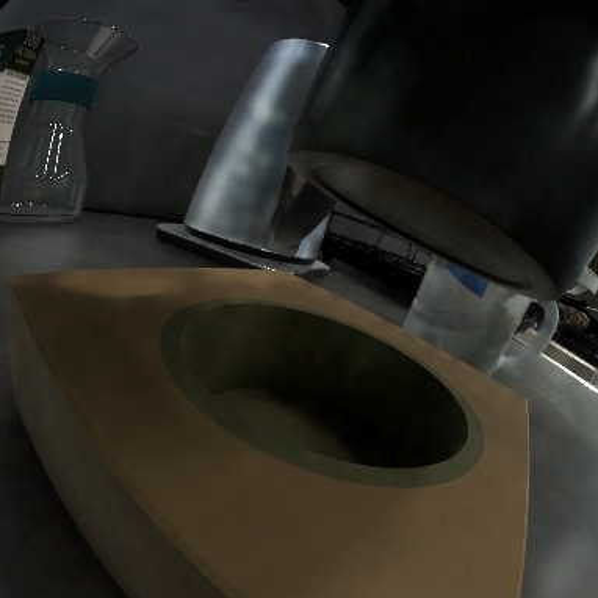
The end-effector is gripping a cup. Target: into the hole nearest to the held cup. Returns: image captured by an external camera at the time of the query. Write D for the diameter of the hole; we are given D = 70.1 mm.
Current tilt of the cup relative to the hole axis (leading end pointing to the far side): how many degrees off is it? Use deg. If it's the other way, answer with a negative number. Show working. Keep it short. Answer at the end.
If it were straight, the cup would be seen about 94° from end-on
It's seen about 100° from end-on
Its top leans 100 - 94 = 6° to the far side, so its leading end points to the near side
Final answer: -6
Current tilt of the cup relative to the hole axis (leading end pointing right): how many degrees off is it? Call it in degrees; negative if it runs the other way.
-5
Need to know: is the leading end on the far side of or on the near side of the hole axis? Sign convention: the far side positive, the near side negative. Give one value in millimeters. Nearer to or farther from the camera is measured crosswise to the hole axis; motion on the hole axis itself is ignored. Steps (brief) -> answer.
Leading end at [421, 228], hole at [333, 362]
Gap along the axis ≈ 35.5 mm
Pushed straight in, it lands at [356, 381]
Its miss has a component of 8.3 px to the near side
Scale that way ≈ 1.7 px/mm
Offset = 8.3 / 1.7 = 4.9 mm
Final answer: -4.9
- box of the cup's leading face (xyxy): [282, 147, 560, 304]
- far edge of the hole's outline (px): [352, 327]
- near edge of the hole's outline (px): [291, 444]
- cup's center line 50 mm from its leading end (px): [512, 57]
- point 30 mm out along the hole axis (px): [382, 241]
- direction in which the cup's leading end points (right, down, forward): [-0.45, 0.84, 0.29]
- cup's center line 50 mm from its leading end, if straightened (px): [500, 37]
